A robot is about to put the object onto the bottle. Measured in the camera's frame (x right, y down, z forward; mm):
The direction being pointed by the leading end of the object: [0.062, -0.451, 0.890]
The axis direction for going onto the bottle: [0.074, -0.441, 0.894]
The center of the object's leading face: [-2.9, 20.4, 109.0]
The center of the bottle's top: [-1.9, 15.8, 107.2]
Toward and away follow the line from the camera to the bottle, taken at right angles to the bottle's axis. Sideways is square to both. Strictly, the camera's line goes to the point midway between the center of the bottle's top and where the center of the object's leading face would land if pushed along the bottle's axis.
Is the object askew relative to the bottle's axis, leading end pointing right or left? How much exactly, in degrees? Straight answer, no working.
1° left

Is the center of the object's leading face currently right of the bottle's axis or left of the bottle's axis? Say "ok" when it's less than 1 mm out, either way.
ok

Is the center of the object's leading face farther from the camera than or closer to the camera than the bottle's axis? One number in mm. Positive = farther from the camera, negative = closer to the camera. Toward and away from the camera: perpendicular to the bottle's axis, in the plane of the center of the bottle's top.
+5.0
